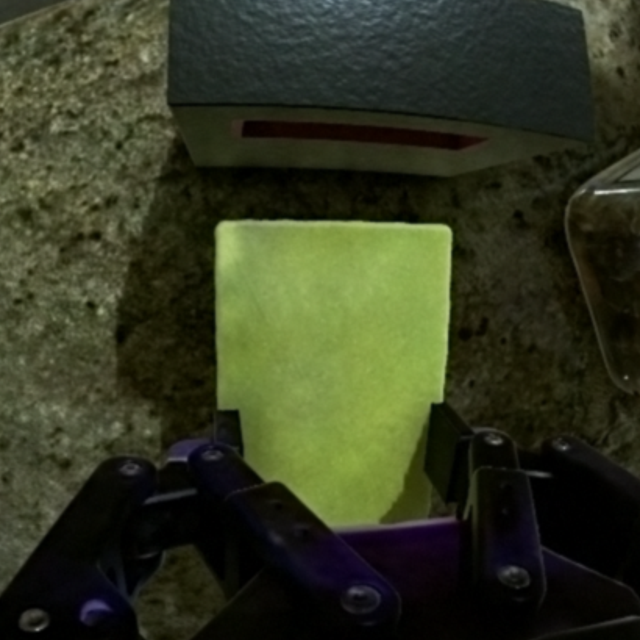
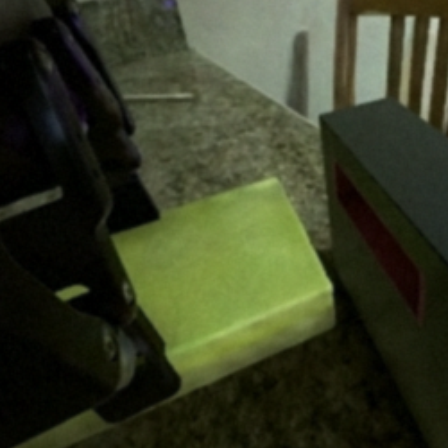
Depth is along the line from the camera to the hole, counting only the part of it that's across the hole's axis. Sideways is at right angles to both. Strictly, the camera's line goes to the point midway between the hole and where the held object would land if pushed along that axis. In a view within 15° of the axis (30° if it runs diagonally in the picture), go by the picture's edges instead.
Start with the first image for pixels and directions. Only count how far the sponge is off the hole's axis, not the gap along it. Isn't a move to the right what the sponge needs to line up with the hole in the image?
Yes
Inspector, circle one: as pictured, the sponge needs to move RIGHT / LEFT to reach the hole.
Right
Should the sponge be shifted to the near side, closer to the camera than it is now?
Yes
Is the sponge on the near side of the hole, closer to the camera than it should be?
No
